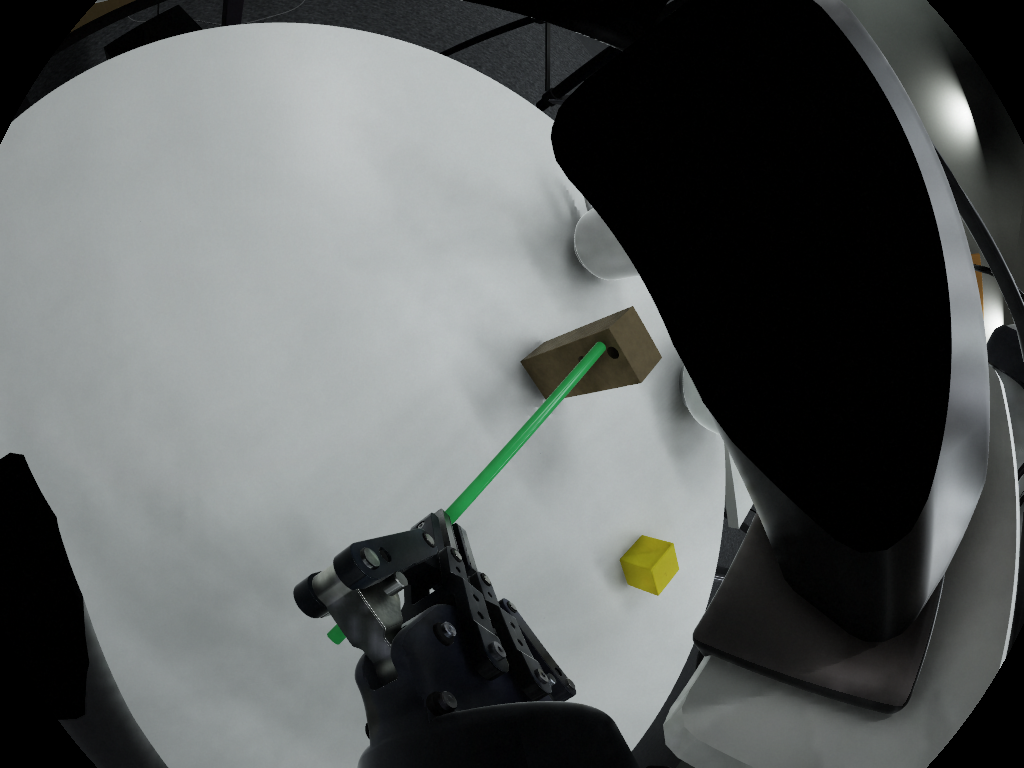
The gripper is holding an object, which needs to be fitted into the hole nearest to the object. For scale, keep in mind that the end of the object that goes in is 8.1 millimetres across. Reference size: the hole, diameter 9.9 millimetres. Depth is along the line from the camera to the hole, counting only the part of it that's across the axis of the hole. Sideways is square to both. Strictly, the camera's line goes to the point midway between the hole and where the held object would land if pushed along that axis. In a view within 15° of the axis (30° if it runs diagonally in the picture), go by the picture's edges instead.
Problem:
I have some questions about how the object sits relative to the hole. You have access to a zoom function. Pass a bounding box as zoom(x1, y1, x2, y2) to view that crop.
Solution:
zoom(560, 310, 660, 410)
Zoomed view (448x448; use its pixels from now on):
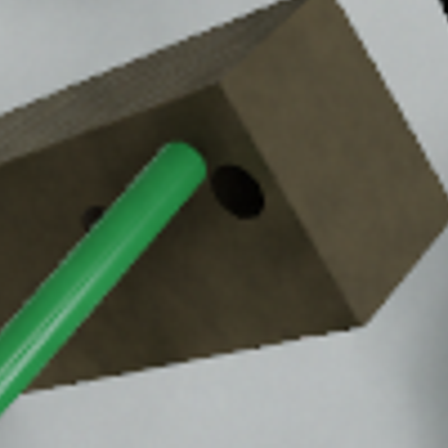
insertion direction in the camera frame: [0.67, -0.57, 0.48]
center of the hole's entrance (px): (237, 191)
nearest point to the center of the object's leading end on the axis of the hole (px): (226, 203)
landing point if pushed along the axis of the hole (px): (195, 151)
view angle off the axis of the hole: 47 deg
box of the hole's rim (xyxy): [210, 164, 264, 218]
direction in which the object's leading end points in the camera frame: [0.63, -0.64, 0.44]
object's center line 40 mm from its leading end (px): (43, 327)
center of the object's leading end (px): (184, 162)
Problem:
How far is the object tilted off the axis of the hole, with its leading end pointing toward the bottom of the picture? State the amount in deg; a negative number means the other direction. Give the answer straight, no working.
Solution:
-4
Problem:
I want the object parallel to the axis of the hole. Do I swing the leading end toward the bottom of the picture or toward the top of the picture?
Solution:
down
